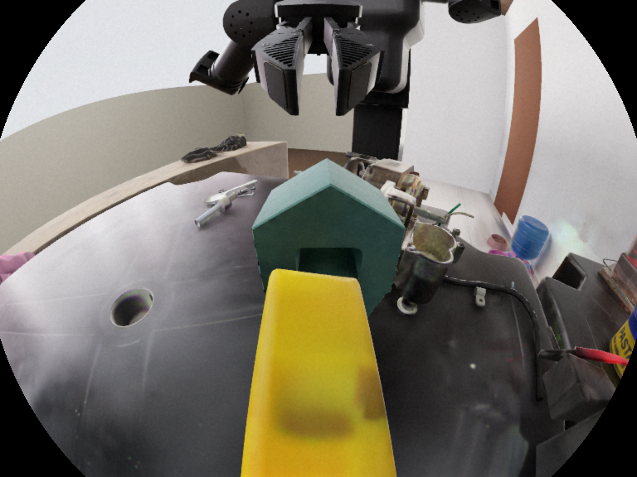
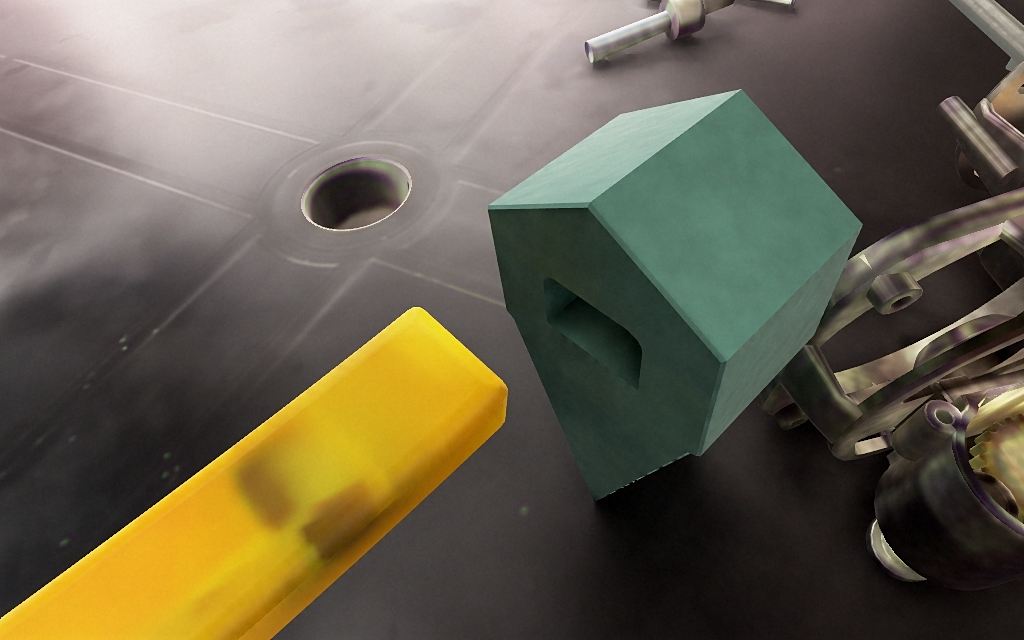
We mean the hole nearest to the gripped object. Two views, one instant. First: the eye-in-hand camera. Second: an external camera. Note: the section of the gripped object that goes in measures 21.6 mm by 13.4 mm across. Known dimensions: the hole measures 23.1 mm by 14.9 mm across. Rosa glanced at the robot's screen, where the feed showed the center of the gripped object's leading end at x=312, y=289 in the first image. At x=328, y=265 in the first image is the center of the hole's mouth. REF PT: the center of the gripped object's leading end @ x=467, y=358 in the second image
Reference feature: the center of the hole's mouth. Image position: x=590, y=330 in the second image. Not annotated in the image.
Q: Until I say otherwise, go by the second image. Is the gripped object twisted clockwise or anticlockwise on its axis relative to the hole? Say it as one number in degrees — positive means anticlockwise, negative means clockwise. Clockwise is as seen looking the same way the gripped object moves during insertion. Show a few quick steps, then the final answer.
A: Across its leading end, its midline runs from x=425, y=317 to x=511, y=403
Matched to the hole, that would run from x=427, y=324 to x=511, y=396
So it's rolled about 12° clockwise
Final answer: -12
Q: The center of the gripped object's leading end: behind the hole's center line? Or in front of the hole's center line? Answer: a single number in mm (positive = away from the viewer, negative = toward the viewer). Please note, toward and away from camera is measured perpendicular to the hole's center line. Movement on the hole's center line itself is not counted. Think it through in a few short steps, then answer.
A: The second image: leading end at x=467, y=358, hole at x=590, y=330
The first image: leading end at x=312, y=289, hole at x=328, y=265
Let g be the gap along the axis, d the offset away from the second image's camera, and s the offset downward in the second image
s ≈ -9.4 mm
In the second image it looks 17.2 mm out along the axis: 0.9 g + 0.44 d + 0.02 s = 17.2
In the first image it looks -4.2 mm across the axis (right is positive): -0.56 d + 0.83 s = -4.2
Solving: g = 22.5 mm, d = -6.4 mm
Final answer: -6.4
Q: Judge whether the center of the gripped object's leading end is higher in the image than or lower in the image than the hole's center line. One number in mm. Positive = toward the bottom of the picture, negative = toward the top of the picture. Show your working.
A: Leading end at x=467, y=358, hole at x=590, y=330
Gap along the axis ≈ 22.6 mm
Pushed straight in, it lands at x=568, y=277
Its miss has a component of 54.5 px toward the top of the picture
Scale that way ≈ 5.78 px/mm
Offset = 54.5 / 5.78 = 9.4 mm
Final answer: -9.4
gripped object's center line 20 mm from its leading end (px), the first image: x=310, y=362
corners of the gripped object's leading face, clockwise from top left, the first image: x=273, y=261, x=360, y=275, x=345, y=310, x=269, y=300
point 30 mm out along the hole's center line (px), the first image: x=332, y=338
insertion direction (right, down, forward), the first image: [0.00, -0.52, 0.85]
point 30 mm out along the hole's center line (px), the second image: x=462, y=440
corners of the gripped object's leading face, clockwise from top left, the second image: x=422, y=295, x=513, y=385, x=510, y=419, x=429, y=336
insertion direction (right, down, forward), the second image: [0.73, -0.58, 0.36]
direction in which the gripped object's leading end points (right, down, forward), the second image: [0.73, -0.57, 0.37]
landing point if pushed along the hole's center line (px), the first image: x=314, y=239
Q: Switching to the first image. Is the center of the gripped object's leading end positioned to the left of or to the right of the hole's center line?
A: left
